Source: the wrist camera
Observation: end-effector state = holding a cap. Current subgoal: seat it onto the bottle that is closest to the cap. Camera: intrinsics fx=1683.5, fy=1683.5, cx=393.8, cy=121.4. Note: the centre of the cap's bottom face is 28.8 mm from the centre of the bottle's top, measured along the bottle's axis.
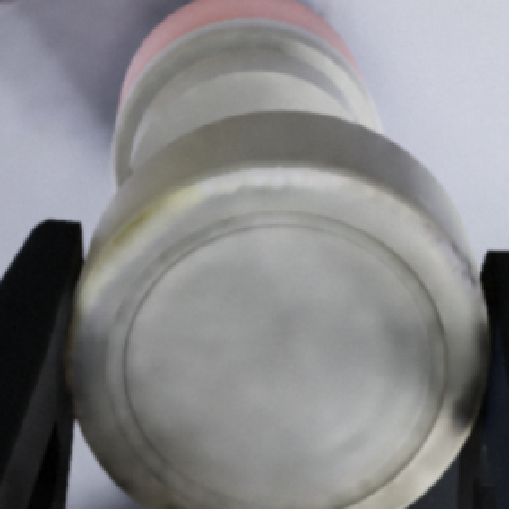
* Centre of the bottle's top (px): (253,195)
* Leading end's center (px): (280,298)
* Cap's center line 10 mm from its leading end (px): (277,358)
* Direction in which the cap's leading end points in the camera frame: [-0.04, -0.35, 0.94]
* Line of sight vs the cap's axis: 27 degrees
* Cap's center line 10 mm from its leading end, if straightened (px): (286,348)
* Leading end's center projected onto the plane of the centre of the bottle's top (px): (268,185)
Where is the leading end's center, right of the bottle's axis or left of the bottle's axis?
Right
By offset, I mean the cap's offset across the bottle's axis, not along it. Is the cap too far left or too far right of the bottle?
right
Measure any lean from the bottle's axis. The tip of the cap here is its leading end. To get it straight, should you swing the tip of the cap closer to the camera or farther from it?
farther
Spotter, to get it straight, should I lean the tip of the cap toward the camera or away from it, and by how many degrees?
Away from the camera, 4°
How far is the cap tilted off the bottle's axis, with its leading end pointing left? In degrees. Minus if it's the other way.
-4
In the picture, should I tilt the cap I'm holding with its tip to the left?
Yes
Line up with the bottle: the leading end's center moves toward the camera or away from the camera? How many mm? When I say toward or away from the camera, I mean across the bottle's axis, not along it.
Away, 0.9 mm
